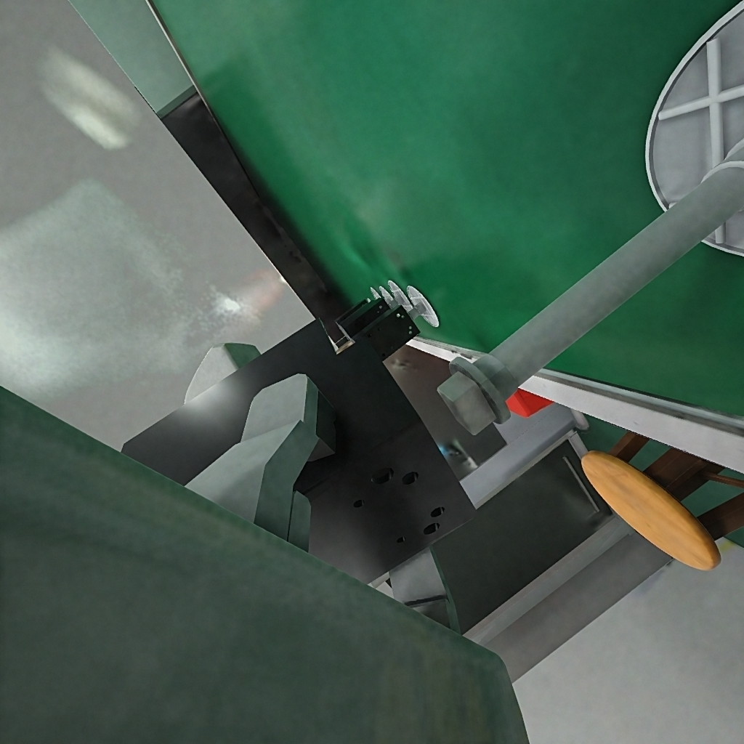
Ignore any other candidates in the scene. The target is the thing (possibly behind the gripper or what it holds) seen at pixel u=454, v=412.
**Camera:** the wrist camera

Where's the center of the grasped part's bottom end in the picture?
x=424, y=428
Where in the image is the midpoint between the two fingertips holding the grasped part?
x=358, y=458
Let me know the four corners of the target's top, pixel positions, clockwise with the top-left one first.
x=434, y=387, x=452, y=402, x=475, y=438, x=456, y=420
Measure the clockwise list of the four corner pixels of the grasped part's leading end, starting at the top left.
x=365, y=336, x=420, y=417, x=479, y=515, x=426, y=434
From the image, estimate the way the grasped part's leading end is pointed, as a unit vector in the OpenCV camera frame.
[0.84, -0.54, -0.02]
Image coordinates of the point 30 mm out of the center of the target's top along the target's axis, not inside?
x=387, y=463
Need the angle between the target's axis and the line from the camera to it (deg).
83
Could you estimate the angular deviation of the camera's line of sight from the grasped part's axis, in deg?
89
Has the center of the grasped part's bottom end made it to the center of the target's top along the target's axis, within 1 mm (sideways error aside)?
No
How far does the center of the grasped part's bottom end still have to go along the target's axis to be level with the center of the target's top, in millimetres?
12 mm
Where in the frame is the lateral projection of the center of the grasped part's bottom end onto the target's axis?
x=427, y=433
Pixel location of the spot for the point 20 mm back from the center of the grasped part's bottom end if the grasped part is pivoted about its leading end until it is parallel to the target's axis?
x=378, y=464
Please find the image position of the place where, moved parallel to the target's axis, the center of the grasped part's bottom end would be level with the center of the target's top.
x=452, y=407
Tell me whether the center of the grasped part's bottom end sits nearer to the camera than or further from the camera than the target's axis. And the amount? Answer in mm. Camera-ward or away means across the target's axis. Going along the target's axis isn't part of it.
Hard to tell from this view: probably between 15 mm nearer and 2 mm nearer. I'd look again from closer, or from another side.
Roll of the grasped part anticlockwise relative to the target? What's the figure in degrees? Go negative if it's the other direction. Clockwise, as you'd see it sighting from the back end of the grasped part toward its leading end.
-12
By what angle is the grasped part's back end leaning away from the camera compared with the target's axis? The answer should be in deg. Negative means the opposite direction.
0
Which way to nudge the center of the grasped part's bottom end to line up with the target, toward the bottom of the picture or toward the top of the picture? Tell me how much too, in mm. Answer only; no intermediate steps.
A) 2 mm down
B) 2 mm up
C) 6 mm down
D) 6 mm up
A
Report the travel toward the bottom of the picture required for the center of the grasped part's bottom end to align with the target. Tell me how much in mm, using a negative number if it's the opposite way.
2
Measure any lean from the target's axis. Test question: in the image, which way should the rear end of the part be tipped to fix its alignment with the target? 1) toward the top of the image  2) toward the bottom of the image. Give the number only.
2
